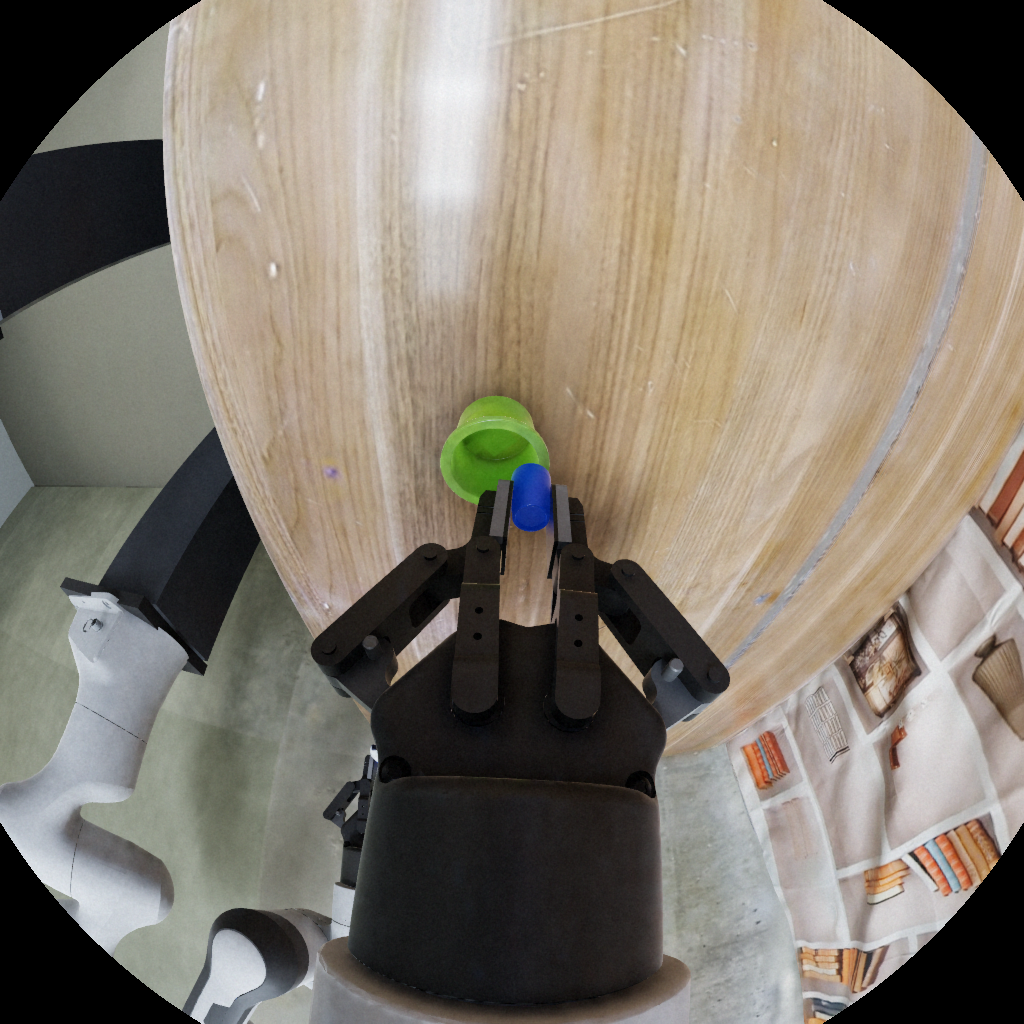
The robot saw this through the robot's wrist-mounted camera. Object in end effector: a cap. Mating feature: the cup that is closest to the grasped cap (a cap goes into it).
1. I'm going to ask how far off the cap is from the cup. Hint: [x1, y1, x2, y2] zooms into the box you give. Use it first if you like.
[390, 360, 630, 600]
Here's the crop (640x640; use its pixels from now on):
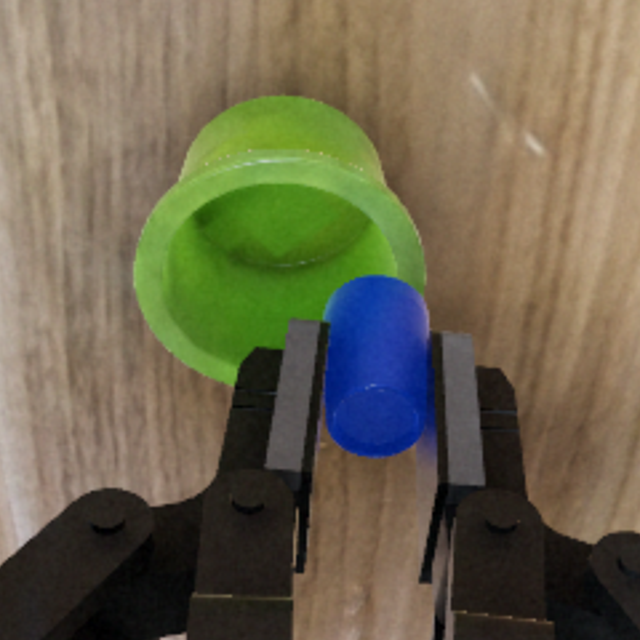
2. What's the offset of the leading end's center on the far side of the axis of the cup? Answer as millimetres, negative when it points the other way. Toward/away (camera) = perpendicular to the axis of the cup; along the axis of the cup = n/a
5.1
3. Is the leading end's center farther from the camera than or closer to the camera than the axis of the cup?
Farther
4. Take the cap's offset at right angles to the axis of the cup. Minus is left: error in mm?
16.8 mm
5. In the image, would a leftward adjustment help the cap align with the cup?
Yes
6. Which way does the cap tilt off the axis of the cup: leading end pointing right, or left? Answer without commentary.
Right
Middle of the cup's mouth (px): (279, 285)
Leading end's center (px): (376, 316)
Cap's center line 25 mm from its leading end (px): (375, 411)
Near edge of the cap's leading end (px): (376, 273)
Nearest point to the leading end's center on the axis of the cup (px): (279, 297)
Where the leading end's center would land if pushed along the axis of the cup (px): (375, 305)
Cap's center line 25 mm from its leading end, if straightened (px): (384, 413)
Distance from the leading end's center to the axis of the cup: 17.6 mm
